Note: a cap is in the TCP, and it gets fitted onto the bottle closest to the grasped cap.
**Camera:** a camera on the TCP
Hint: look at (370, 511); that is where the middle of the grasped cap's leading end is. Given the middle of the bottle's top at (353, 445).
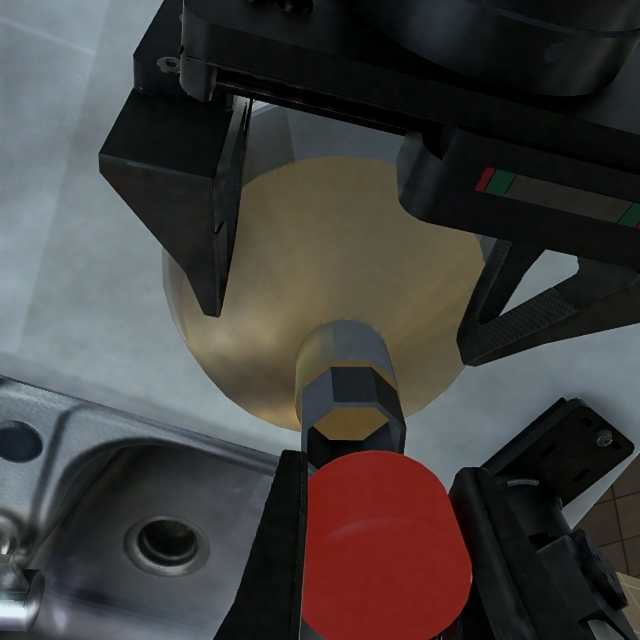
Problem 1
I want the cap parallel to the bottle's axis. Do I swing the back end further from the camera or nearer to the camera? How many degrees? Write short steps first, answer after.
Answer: Leading end at (370, 511)
20 mm back along its center line: (382, 591)
If it were straight, that would be at (383, 597)
The difference has a component of 5.8 px nearer to the camera
At about 3.95 px/mm, that's 5.8 / 3.95 = 1.5 mm
Its back end leans asin(1.5 / 20) = 4° that way, so its leading end points further from the camera
Final answer: further, 4°
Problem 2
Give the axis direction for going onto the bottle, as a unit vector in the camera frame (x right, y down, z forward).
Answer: [-0.03, -0.44, 0.90]
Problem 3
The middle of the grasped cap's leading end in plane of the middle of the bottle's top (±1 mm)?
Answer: no
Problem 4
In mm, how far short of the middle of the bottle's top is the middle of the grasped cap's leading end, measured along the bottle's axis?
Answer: 21.4 mm
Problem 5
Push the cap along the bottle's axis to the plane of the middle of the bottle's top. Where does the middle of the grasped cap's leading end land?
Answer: (360, 445)
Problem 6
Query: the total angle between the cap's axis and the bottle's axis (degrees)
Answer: 4°
